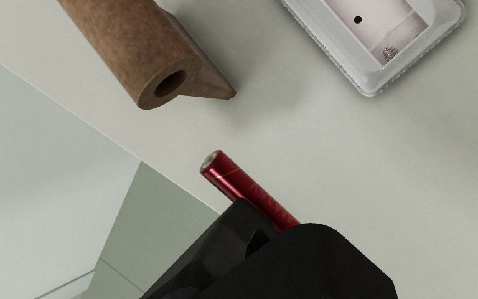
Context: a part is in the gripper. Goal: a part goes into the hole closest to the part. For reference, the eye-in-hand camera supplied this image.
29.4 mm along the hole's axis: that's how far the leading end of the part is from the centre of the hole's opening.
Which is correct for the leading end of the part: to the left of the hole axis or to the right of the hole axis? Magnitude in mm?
left, 5.9 mm
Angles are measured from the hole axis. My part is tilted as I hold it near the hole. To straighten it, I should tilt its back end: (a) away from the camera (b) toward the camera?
b
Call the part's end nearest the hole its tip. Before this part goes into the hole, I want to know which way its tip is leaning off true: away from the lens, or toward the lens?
Toward the lens
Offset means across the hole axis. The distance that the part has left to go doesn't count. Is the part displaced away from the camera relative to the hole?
No
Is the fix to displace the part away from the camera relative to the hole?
Yes
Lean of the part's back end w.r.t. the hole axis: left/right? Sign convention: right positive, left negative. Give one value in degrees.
9
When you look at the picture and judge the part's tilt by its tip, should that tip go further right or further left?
The tip should go further right.
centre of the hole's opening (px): x=171, y=83
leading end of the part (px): x=206, y=158
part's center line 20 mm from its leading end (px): x=250, y=197
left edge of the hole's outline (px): x=154, y=96
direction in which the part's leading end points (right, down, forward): [-0.70, -0.65, -0.28]
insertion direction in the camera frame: [-0.62, -0.77, 0.18]
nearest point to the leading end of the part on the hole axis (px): x=223, y=150
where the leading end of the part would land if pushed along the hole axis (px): x=152, y=89
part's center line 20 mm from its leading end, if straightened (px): x=245, y=207
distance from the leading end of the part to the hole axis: 8.5 mm
